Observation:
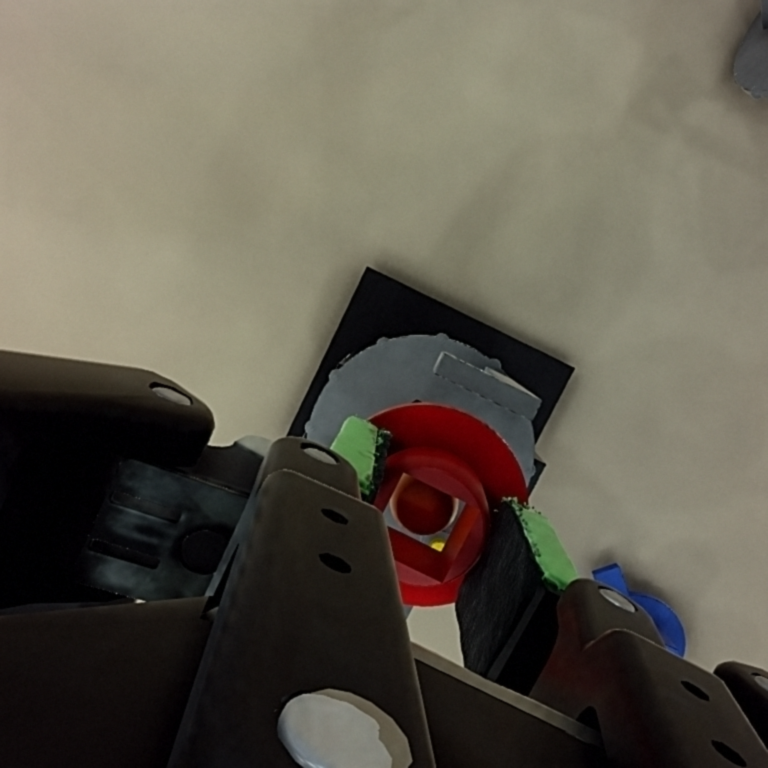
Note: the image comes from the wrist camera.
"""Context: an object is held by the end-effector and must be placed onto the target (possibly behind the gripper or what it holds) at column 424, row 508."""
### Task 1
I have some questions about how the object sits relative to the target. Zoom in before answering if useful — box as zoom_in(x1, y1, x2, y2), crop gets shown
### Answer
zoom_in(270, 330, 620, 680)
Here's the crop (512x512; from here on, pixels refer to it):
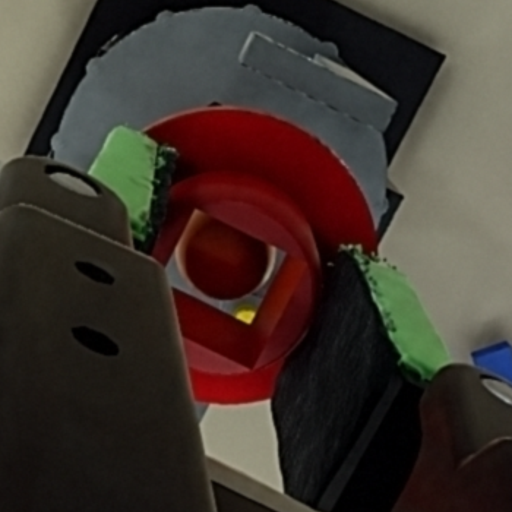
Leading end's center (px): [224, 251]
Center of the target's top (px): [225, 261]
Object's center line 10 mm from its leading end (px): [224, 274]
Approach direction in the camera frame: [0.03, -0.11, 0.99]
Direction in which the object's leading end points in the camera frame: [0.06, -0.12, 0.99]
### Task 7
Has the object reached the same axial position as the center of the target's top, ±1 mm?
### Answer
Yes
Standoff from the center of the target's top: 1 mm
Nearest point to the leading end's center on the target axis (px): [225, 262]
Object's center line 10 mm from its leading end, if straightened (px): [226, 273]
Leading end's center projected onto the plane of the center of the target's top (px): [224, 250]
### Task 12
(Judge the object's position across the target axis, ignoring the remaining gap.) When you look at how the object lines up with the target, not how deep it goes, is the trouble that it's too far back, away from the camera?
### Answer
No
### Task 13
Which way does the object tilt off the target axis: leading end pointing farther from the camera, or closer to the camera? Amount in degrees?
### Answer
1 degree closer
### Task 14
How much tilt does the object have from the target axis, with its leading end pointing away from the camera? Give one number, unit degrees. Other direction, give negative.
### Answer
-1
